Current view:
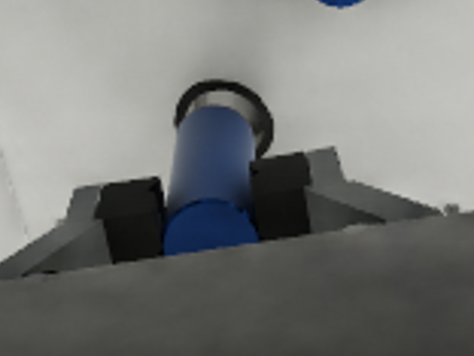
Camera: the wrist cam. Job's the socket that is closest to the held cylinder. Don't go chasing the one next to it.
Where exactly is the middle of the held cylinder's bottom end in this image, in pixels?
[214, 141]

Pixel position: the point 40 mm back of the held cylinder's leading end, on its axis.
[211, 218]

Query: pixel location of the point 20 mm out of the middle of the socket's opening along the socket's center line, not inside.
[203, 174]

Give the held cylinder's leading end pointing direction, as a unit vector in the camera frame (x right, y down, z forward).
[0.06, -0.33, 0.94]

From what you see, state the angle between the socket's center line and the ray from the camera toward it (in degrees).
31°

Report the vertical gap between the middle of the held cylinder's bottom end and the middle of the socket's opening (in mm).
11 mm

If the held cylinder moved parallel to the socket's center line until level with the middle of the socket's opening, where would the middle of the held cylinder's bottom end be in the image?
[225, 117]

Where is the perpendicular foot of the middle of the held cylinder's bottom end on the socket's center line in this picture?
[213, 150]

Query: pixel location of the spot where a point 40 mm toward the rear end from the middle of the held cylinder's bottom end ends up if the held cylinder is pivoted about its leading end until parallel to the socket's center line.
[165, 255]

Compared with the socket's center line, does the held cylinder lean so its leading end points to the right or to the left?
left

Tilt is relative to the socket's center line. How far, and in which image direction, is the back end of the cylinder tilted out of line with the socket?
7° to the right

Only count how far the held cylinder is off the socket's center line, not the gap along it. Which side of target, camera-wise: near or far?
Near.

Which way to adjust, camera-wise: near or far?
Far.

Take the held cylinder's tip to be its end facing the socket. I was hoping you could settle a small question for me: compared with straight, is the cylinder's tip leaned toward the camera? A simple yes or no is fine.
No

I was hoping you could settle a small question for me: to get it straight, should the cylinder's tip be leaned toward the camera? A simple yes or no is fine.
Yes
